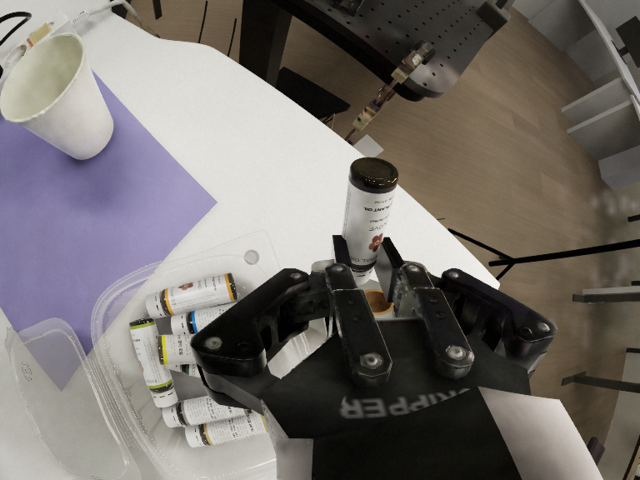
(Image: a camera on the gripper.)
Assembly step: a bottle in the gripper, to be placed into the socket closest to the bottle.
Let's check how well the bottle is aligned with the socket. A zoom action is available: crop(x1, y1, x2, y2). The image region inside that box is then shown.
crop(250, 110, 480, 340)
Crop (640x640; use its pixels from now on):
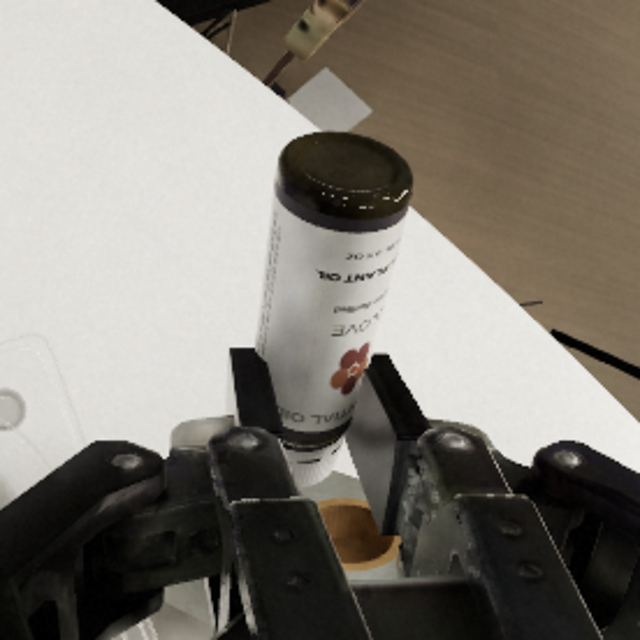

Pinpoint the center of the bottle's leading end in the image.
(292, 452)

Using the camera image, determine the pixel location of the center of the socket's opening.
(347, 532)

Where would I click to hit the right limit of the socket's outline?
(394, 535)

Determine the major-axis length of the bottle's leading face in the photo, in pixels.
90 px

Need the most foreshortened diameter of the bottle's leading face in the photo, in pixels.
70 px

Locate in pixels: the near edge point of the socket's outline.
(346, 563)

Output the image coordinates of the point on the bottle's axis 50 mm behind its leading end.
(324, 289)

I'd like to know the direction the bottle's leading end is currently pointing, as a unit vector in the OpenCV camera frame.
[-0.04, 0.70, 0.71]

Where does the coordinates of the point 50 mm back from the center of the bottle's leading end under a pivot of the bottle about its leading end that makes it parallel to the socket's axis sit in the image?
(296, 248)

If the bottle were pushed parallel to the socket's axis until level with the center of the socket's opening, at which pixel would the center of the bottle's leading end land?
(288, 542)

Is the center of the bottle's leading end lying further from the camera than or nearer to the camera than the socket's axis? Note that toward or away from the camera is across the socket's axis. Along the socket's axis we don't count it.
nearer

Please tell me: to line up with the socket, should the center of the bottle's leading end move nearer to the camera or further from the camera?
further

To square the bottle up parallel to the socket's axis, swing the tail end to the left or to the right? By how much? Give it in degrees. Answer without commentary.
left, 7°

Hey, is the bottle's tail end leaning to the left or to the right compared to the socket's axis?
right

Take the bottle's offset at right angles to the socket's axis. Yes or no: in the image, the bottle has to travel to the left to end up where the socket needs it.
No

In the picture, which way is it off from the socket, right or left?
left

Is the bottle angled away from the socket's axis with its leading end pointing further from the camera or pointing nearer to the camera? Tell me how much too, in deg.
further, 18°

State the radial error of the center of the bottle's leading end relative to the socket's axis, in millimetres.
15.7 mm
